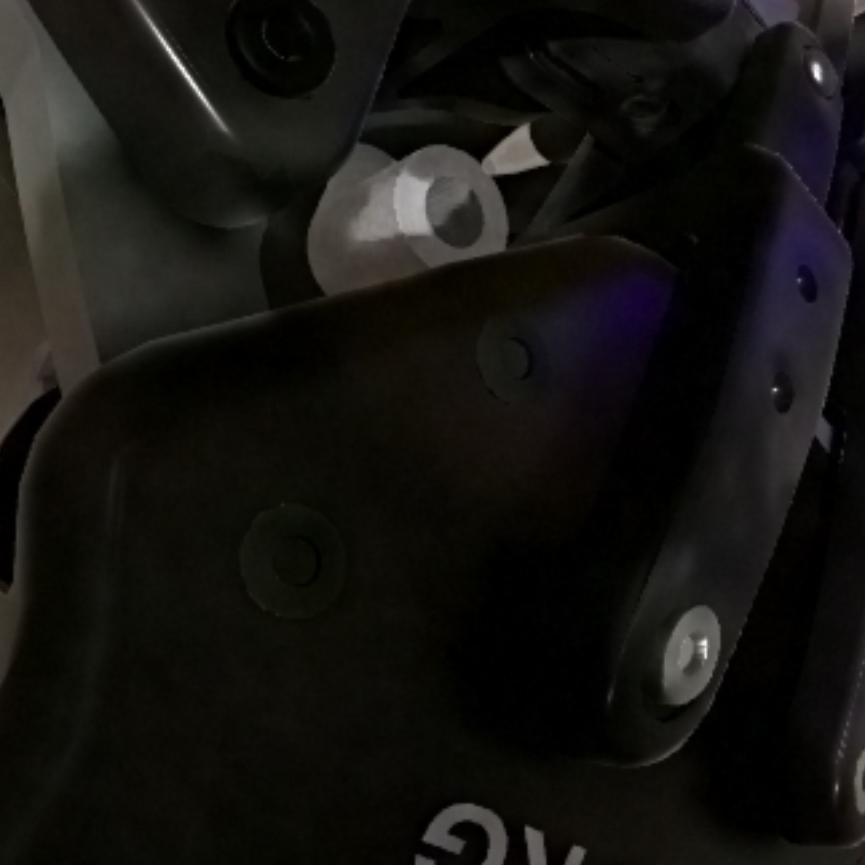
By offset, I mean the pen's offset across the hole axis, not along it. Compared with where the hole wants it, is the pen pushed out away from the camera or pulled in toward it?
Pulled in
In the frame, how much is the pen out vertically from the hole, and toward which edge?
6 mm, toward the top edge
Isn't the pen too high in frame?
Yes
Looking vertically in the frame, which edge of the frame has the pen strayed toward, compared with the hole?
The top edge
